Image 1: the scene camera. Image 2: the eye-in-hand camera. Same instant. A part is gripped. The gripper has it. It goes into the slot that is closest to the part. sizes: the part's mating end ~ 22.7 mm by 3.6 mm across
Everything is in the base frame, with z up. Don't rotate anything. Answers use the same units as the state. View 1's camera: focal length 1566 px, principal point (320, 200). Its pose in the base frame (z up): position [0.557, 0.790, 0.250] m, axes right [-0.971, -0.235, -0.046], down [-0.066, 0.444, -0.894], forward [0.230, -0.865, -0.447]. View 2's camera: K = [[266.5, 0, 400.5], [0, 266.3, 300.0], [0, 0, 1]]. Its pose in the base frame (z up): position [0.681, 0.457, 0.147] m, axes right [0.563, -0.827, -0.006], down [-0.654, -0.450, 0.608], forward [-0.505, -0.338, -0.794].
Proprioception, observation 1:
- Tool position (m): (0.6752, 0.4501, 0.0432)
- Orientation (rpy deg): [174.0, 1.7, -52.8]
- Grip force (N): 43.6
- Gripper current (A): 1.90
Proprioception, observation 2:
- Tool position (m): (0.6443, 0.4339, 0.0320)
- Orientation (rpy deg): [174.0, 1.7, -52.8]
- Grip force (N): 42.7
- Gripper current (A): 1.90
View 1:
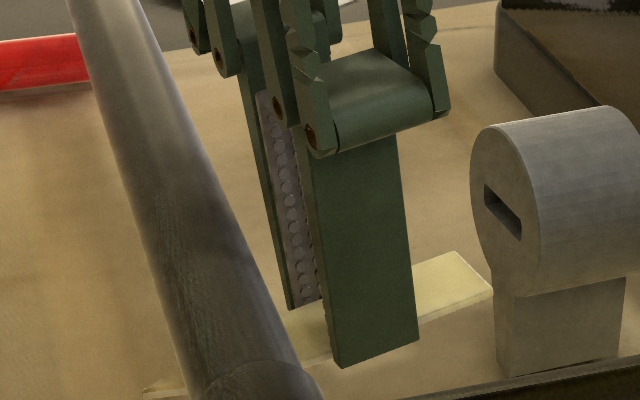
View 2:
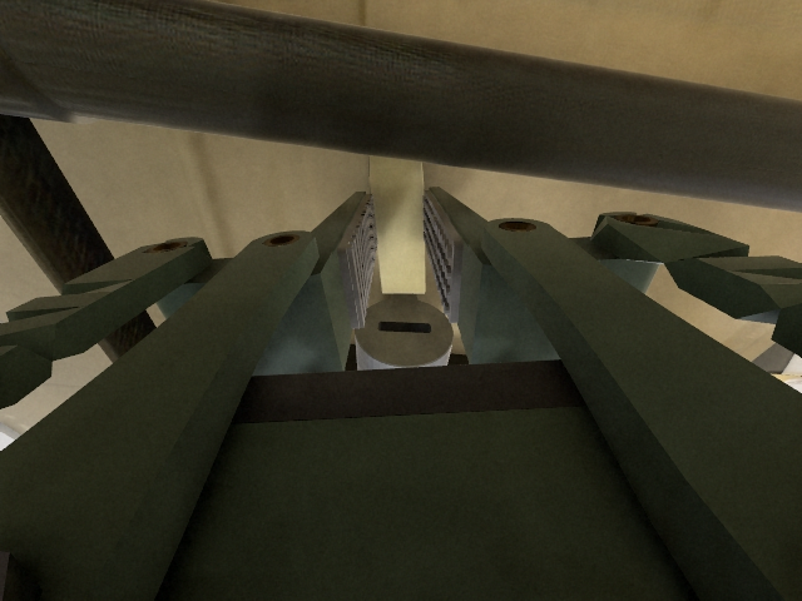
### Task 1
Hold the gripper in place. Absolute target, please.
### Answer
(0.6443, 0.4339, 0.0320)

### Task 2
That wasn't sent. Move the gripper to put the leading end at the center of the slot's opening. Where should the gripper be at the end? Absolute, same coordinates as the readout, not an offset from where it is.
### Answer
(0.6374, 0.4288, 0.0488)

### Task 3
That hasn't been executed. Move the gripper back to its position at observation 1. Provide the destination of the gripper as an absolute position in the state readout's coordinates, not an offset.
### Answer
(0.6752, 0.4501, 0.0432)
